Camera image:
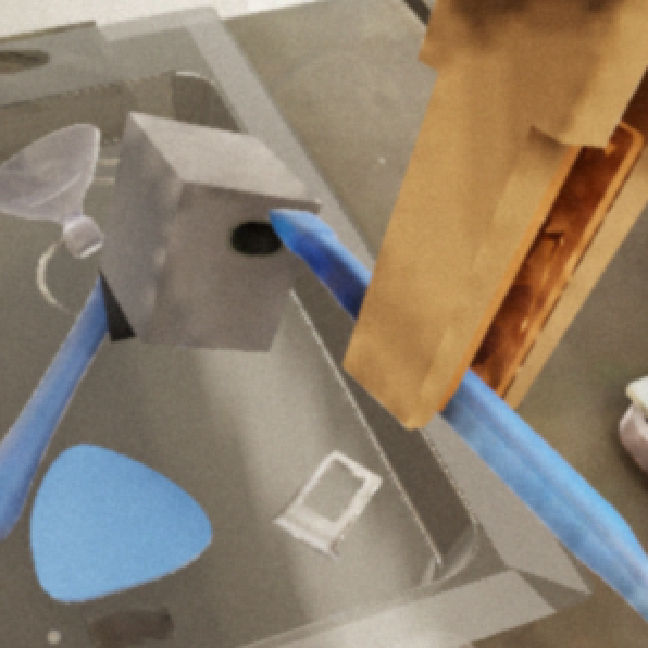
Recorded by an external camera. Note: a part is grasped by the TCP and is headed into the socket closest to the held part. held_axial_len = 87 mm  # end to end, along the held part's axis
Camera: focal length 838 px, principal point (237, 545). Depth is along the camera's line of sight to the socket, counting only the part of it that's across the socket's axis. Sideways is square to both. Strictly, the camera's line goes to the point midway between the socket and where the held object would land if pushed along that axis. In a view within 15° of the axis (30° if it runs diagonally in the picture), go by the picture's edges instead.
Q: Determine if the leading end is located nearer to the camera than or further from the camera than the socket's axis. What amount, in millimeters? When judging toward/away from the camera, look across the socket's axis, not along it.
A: nearer, 4.7 mm

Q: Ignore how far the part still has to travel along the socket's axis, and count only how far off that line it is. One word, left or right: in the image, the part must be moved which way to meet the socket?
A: left

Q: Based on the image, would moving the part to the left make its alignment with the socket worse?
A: No

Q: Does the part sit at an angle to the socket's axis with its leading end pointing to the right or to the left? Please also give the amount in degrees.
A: left, 2 degrees

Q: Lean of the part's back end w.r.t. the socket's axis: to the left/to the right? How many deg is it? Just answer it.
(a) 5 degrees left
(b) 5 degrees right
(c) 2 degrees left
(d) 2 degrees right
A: d

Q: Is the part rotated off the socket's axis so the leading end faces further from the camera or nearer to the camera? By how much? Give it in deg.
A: nearer, 13 degrees

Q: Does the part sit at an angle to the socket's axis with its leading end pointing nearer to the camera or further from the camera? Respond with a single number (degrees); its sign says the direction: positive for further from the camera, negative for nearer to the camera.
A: -13
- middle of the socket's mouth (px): (257, 239)
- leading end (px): (286, 212)
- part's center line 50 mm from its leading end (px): (500, 432)
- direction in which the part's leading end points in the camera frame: [-0.51, -0.73, 0.46]
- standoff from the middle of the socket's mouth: 7.2 mm
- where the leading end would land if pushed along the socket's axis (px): (267, 193)
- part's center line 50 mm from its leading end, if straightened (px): (460, 402)
